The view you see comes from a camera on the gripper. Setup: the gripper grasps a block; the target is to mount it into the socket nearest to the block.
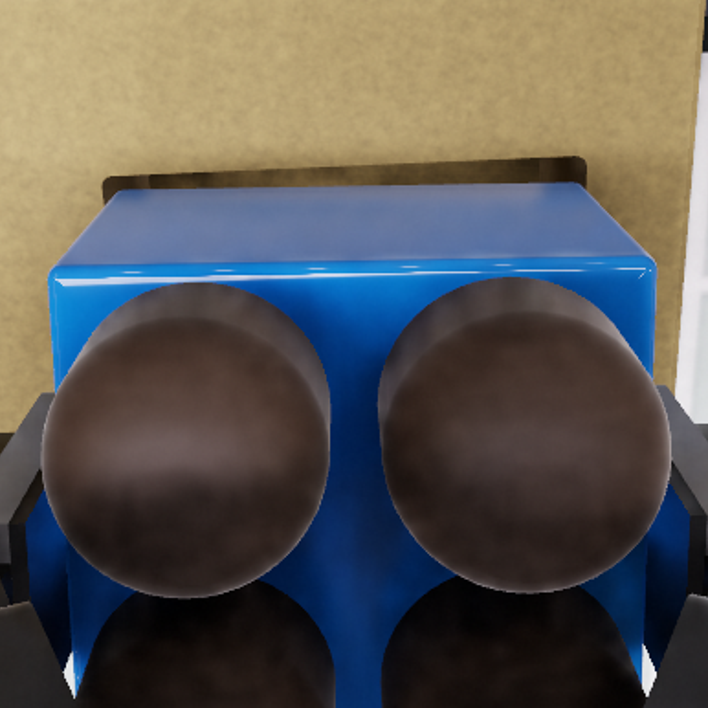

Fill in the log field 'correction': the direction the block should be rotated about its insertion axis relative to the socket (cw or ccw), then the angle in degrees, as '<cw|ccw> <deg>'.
ccw 1.5
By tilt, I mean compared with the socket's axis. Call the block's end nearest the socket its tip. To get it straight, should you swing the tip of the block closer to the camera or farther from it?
closer
